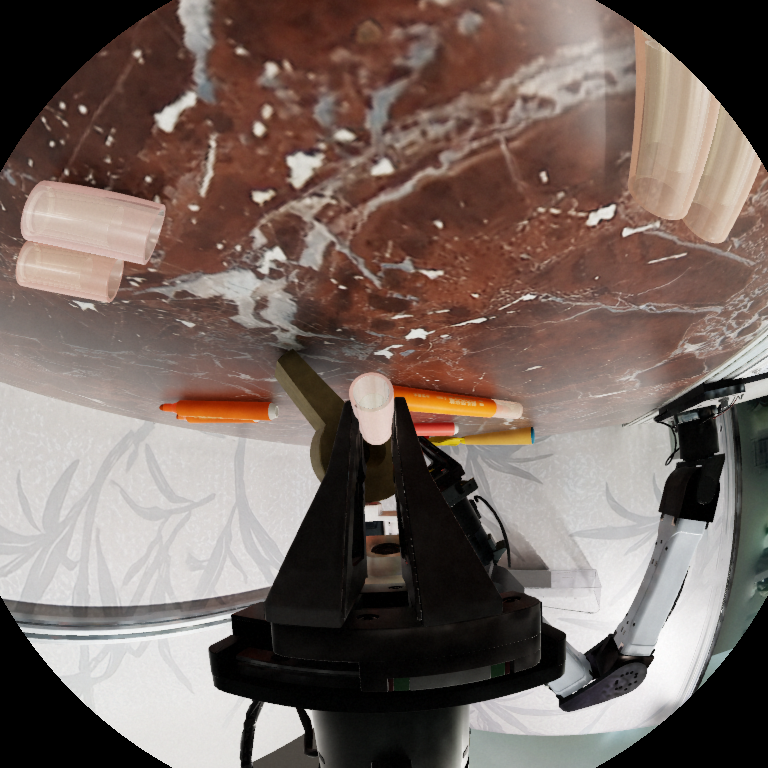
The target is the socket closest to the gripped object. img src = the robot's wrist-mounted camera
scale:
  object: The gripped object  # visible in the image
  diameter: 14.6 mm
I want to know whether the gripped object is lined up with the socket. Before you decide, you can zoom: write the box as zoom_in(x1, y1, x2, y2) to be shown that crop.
zoom_in(310, 330, 490, 510)
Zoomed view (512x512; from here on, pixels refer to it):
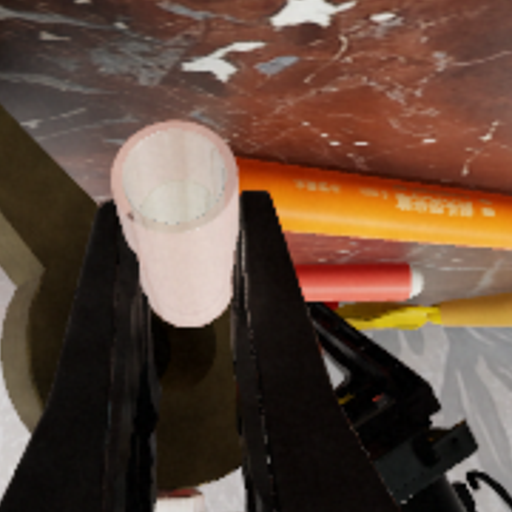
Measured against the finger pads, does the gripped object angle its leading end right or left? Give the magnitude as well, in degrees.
0°
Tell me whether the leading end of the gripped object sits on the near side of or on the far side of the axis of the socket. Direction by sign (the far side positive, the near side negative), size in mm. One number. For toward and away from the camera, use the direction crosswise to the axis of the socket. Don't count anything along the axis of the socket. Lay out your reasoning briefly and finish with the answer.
Leading end at (189, 281), socket at (172, 344)
Gap along the axis ≈ 9.3 mm
Pushed straight in, it lands at (167, 289)
Its miss has a component of 9.1 px to the far side
Scale that way ≈ 5.86 px/mm
Offset = 9.1 / 5.86 = 1.6 mm
So: 1.6
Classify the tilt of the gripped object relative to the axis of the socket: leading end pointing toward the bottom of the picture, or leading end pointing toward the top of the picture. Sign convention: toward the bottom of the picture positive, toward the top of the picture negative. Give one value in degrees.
18
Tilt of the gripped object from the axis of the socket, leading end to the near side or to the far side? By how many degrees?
21° to the far side
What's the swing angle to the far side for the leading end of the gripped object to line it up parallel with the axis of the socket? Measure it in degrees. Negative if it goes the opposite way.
-21
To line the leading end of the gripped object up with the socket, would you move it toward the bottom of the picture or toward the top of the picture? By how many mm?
8.8 mm down
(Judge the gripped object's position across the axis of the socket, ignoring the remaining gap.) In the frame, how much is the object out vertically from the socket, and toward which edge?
8.8 mm, toward the top edge
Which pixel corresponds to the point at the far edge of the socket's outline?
(215, 333)
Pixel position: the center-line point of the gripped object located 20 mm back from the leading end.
(181, 229)
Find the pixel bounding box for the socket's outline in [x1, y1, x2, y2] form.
[127, 297, 216, 392]
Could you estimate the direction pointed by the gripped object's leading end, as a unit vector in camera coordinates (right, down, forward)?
[0.03, 0.47, 0.88]
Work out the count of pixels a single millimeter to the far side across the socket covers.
5.9
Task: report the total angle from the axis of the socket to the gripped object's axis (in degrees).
27
